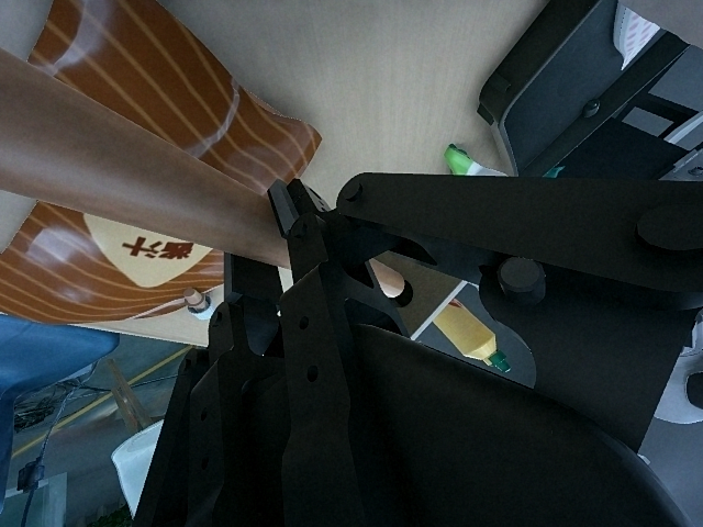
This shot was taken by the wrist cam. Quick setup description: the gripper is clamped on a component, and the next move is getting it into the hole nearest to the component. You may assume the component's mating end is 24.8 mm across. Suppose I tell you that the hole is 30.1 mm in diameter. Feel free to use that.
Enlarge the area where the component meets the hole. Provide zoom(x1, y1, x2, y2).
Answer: zoom(340, 230, 450, 340)
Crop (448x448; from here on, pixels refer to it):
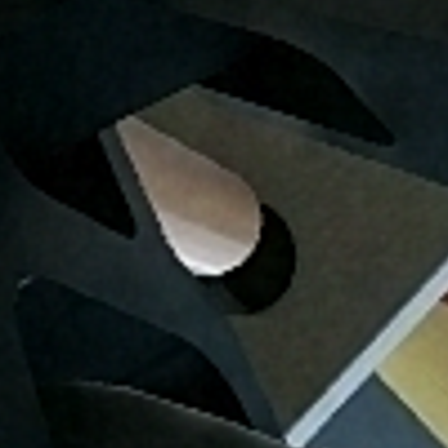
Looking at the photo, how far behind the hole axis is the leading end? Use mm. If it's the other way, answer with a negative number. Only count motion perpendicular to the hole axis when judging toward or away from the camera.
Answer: -1.6
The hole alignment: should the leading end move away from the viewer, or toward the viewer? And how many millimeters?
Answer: 1.6 mm away
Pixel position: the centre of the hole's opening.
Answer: (236, 255)
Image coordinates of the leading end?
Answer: (210, 222)
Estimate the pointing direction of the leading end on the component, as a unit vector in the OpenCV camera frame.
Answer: [0.51, 0.23, 0.83]
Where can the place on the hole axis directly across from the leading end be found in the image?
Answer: (201, 253)
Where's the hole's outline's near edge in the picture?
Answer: (296, 263)
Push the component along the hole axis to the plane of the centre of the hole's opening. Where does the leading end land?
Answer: (245, 227)
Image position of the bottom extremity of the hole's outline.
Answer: (230, 315)
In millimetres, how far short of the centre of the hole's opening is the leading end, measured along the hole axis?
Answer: Can't tell exactly at this size: probably 8 to 34 mm. A closer look would help.
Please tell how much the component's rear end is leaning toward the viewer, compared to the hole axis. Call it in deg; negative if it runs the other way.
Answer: -0.4
